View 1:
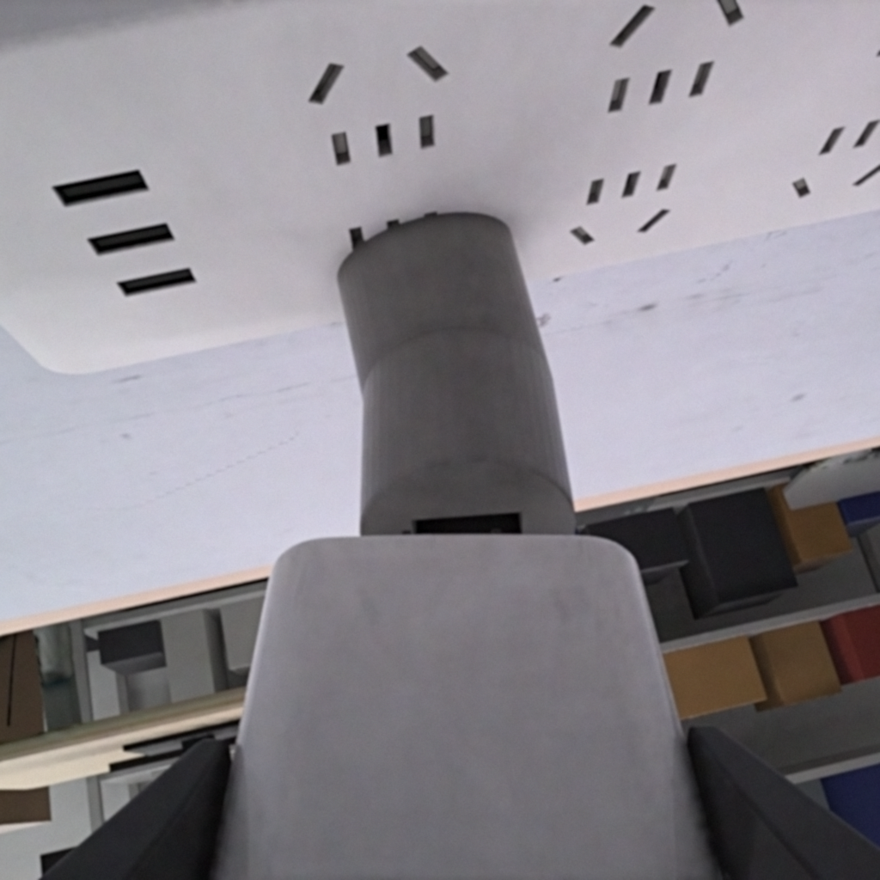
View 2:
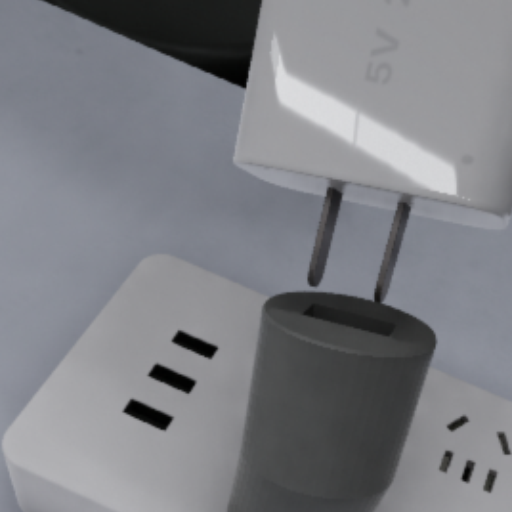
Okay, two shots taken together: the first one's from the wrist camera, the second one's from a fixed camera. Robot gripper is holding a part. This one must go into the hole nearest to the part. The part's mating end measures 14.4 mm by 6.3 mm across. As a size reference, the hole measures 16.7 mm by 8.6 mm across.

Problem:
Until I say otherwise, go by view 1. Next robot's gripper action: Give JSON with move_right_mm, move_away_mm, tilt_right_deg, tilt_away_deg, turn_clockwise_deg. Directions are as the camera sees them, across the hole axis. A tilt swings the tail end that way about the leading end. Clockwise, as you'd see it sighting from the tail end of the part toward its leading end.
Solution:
{"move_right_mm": 2.6, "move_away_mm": 3.3, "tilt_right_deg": 1, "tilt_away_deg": 13, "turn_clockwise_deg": -5}

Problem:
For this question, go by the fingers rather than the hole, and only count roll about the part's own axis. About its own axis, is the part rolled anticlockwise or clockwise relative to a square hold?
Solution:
clockwise

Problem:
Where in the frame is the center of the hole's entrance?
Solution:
[468, 533]

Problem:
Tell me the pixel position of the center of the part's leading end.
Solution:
[451, 537]

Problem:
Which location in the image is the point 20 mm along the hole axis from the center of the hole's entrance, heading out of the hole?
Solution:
[475, 647]

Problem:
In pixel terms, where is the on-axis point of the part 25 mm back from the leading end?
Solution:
[455, 661]

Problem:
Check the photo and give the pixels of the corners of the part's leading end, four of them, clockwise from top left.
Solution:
[402, 524], [500, 523], [499, 551], [402, 551]

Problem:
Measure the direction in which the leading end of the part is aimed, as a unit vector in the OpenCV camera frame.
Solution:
[-0.01, -0.55, 0.84]

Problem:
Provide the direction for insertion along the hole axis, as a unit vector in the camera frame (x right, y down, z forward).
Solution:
[-0.03, -0.72, 0.69]

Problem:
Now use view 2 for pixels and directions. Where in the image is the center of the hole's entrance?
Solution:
[350, 319]

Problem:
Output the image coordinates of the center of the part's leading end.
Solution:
[345, 294]

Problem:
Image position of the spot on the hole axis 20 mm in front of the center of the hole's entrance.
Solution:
[377, 202]

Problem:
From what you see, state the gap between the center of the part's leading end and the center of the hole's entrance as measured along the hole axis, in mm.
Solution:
3.3

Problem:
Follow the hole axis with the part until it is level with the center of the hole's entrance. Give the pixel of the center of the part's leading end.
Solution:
[341, 311]

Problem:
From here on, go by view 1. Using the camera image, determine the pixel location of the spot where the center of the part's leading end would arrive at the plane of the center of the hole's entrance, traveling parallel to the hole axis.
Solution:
[450, 520]
